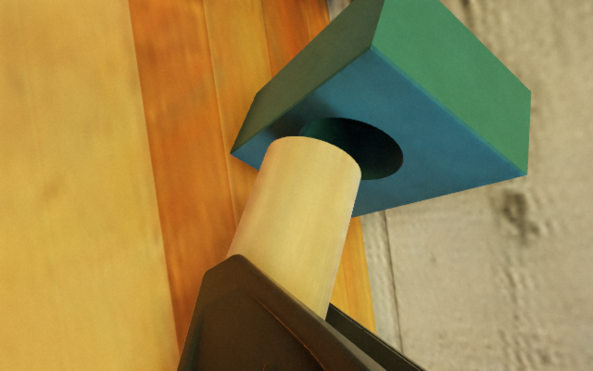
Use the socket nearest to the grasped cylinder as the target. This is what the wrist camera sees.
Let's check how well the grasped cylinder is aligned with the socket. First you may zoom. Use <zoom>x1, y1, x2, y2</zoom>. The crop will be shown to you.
<zoom>120, 0, 440, 320</zoom>
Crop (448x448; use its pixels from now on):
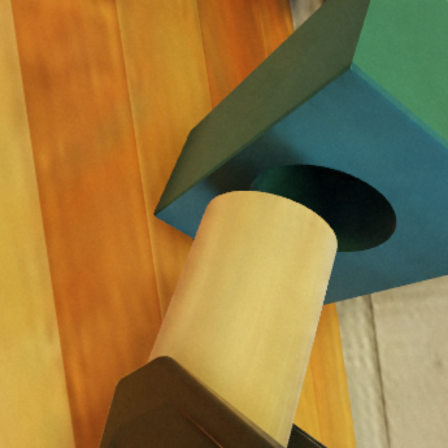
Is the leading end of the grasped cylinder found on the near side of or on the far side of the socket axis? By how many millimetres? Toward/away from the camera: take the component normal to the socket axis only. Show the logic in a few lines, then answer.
Leading end at (271, 229), socket at (320, 212)
Gap along the axis ≈ 9.3 mm
Pushed straight in, it lands at (282, 193)
Its miss has a component of 7.4 px to the near side
Scale that way ≈ 2.44 px/mm
Offset = 7.4 / 2.44 = 3.0 mm
Answer: Near side, 3.0 mm
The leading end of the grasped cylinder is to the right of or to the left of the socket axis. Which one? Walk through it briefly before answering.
Leading end at (271, 229), socket at (320, 212)
Gap along the axis ≈ 9.3 mm
Pushed straight in, it lands at (282, 193)
Its miss has a component of 41.5 px left
Scale that way ≈ 4.51 px/mm
Offset = 41.5 / 4.51 = 9.2 mm
Answer: Left
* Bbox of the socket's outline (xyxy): [249, 164, 396, 251]
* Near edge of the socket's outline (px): (336, 169)
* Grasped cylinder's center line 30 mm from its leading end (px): (229, 362)
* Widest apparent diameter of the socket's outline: 150 px
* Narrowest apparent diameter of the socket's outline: 81 px
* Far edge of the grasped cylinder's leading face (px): (264, 256)
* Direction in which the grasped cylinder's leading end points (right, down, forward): [0.29, -0.87, 0.41]
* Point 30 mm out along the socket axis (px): (285, 335)
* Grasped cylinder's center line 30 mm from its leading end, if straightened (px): (227, 360)
